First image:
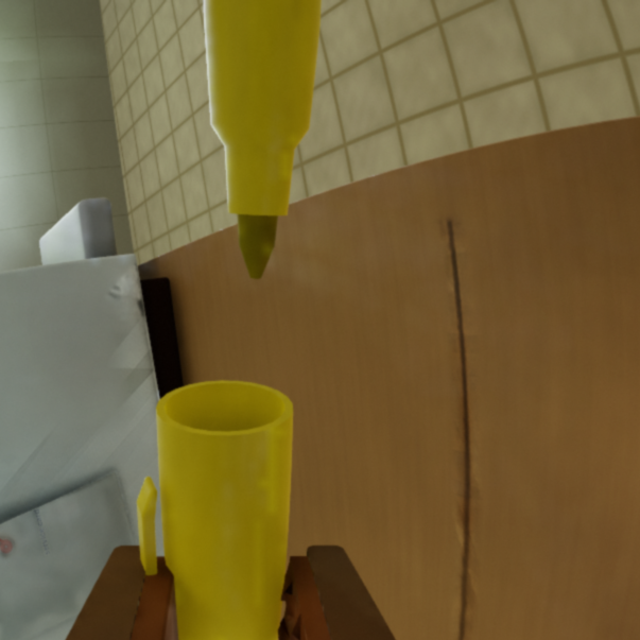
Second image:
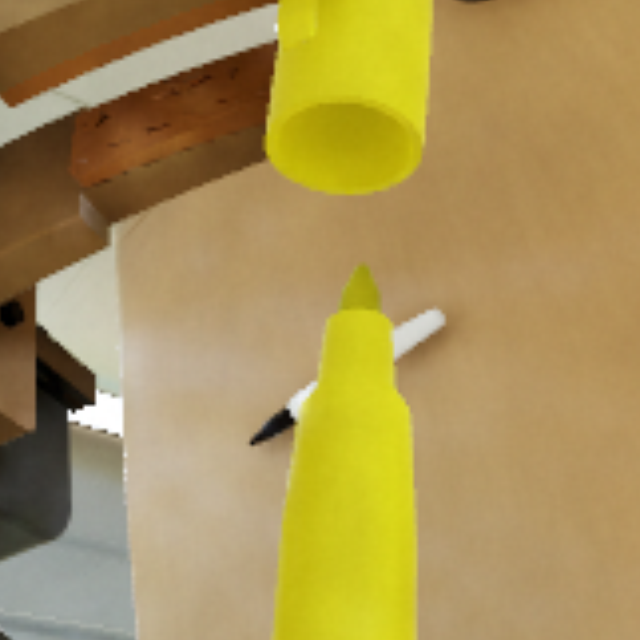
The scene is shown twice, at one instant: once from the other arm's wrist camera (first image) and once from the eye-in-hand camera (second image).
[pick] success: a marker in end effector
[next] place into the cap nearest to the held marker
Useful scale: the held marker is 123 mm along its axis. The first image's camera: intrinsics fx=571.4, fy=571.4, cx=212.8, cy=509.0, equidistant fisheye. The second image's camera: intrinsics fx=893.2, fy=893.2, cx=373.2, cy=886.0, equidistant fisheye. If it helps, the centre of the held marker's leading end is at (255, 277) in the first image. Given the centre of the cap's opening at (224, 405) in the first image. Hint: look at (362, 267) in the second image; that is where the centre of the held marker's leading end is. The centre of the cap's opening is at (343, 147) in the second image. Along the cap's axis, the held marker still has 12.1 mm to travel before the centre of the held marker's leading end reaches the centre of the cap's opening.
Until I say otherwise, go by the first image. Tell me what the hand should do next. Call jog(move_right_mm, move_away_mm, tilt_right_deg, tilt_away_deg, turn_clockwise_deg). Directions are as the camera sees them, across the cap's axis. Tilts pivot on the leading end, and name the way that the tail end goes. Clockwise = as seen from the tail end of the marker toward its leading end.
jog(-2.9, -1.6, -2, 0, 0)

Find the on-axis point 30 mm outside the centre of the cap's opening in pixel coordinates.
(220, 80)

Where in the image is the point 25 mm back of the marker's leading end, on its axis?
(262, 10)

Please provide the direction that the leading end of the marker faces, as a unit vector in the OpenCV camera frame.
[-0.01, 0.83, 0.55]

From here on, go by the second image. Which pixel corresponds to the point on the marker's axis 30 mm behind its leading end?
(345, 612)

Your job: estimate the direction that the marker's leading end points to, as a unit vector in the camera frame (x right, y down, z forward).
[0.04, -1.00, -0.07]

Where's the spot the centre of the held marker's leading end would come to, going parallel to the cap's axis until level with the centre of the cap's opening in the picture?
(370, 166)

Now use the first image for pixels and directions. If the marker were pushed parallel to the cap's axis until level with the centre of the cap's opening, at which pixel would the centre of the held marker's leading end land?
(254, 398)

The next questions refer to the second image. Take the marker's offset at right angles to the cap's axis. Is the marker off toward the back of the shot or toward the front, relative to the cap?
Toward the back

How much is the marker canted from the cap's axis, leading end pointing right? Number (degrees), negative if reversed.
-1
